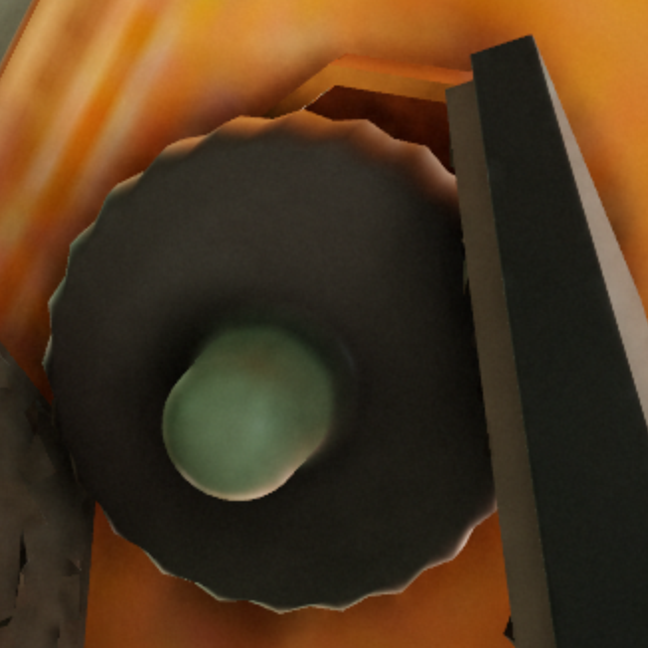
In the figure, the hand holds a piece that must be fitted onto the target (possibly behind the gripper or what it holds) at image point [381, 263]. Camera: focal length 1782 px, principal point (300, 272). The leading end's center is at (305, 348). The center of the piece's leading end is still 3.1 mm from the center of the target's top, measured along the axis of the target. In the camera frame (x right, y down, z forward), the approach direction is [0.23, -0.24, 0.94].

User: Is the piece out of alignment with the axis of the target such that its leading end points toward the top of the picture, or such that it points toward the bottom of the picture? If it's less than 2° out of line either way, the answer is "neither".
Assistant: Down
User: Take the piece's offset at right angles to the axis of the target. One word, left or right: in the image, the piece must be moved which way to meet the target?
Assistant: right
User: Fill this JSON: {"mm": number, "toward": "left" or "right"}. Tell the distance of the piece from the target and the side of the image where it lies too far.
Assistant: {"mm": 5, "toward": "left"}
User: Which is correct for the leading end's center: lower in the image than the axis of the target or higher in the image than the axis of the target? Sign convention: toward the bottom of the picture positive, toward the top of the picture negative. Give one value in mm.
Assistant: 6
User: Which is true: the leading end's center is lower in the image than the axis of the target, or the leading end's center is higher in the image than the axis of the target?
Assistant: Lower
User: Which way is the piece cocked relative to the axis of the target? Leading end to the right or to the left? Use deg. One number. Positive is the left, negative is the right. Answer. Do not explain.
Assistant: 1
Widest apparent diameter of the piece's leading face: 483 px
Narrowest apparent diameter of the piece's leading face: 456 px
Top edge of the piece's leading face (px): (308, 107)
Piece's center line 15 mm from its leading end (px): (258, 401)
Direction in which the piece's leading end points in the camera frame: [0.21, -0.19, 0.96]
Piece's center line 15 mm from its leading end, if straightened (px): (253, 412)
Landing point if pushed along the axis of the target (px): (314, 337)
